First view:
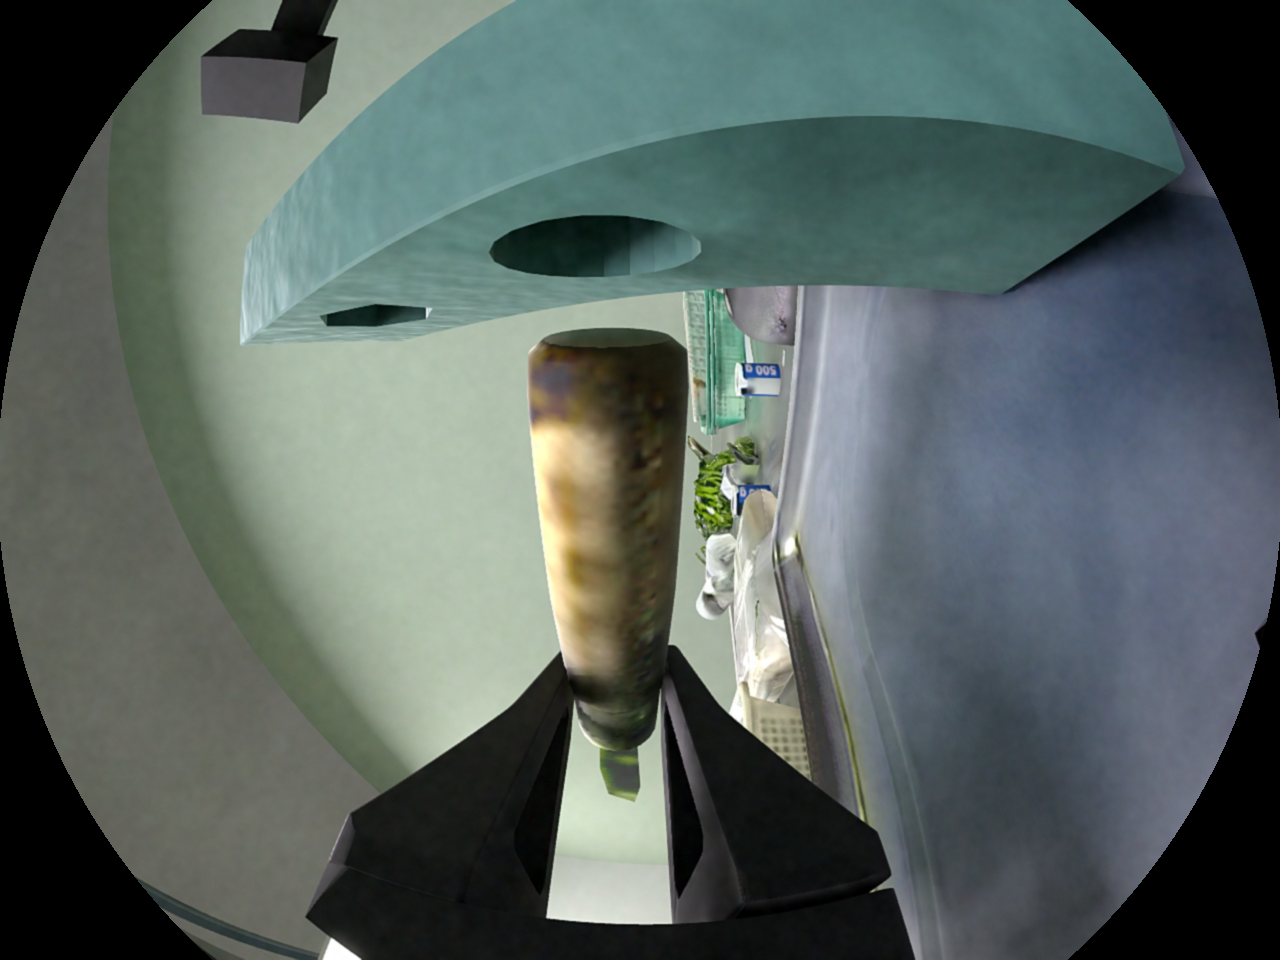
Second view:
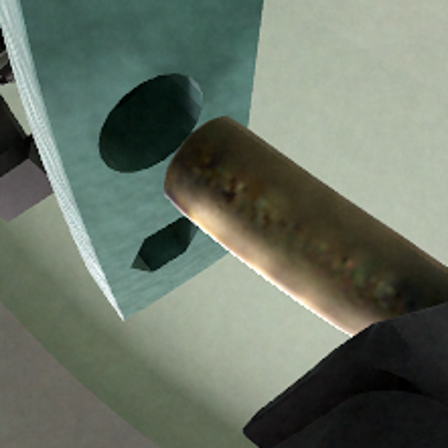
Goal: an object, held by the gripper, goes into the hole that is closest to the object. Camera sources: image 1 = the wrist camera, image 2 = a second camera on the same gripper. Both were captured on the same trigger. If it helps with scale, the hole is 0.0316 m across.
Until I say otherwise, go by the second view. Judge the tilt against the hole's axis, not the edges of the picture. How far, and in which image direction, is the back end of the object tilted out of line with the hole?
8° to the right
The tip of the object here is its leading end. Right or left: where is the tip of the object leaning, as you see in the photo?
left
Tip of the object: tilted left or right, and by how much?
Left by 8°
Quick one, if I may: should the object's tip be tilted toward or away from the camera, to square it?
Away
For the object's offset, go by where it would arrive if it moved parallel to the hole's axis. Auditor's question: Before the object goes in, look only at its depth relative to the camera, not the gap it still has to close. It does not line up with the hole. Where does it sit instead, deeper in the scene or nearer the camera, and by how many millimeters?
Deeper in the scene, 1.2 mm
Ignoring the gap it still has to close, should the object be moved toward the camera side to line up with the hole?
Yes
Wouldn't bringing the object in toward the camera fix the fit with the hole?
Yes
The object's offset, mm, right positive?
2.9 mm
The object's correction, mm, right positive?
-2.9 mm
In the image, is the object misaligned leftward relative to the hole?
No
